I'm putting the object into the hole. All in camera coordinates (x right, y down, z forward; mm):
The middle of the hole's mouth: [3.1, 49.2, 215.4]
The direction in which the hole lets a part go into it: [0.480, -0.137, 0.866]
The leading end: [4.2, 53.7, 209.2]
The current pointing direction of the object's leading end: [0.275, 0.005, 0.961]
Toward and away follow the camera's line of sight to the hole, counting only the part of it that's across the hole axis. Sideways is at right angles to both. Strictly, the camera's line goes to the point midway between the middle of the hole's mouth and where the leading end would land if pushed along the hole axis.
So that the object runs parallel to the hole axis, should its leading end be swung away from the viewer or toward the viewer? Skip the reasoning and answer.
Toward
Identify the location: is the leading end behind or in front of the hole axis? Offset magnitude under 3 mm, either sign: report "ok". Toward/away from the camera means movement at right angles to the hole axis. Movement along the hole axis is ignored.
ok
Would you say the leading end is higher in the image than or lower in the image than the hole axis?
Lower
